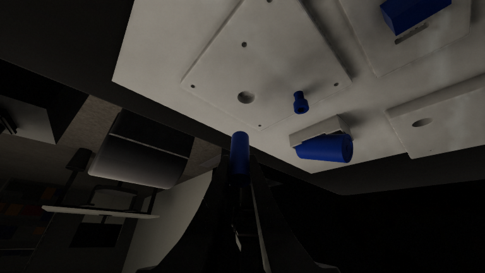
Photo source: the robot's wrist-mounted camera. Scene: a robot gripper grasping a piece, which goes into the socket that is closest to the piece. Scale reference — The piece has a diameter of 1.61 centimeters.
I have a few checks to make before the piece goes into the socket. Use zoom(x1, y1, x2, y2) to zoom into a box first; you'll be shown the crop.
zoom(150, 70, 310, 230)
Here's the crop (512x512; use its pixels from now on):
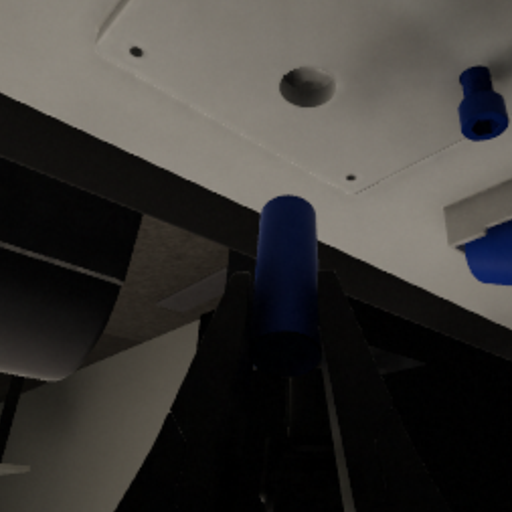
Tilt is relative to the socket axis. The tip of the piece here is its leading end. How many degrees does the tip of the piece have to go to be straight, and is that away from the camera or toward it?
22°, toward the camera
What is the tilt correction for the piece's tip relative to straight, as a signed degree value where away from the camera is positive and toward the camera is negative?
-22°
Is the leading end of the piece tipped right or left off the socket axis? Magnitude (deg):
1° left
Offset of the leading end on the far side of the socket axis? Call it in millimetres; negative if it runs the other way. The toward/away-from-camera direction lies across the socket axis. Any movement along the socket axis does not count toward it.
12.5
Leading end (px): (288, 216)
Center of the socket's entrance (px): (307, 88)
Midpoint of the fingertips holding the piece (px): (278, 279)
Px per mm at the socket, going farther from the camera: 2.3
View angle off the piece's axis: 39°
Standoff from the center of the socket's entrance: 38.2 mm
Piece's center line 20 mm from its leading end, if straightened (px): (285, 280)
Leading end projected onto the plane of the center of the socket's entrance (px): (292, 115)
